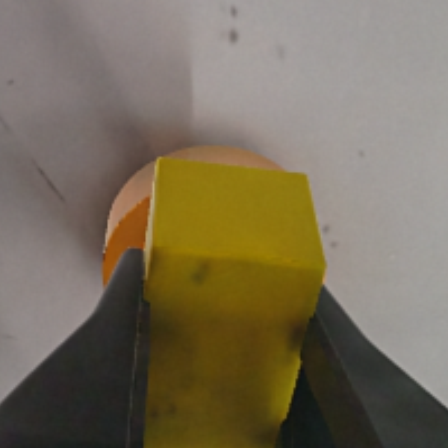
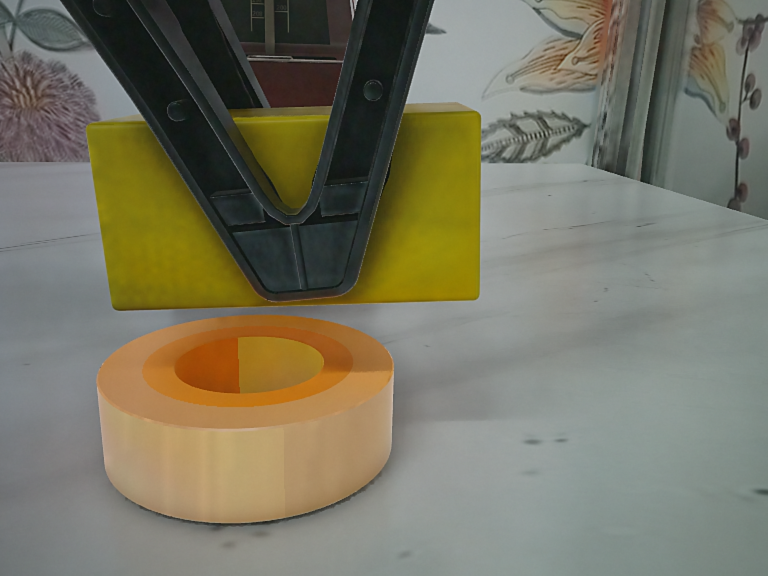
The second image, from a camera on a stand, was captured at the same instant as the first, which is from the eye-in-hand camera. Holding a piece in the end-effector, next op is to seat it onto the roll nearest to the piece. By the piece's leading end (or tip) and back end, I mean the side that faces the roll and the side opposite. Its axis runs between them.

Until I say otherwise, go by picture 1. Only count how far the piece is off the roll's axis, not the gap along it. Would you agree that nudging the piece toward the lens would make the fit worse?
Yes

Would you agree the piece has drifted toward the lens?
Yes

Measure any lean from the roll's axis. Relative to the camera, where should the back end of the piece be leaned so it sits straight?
Toward the camera
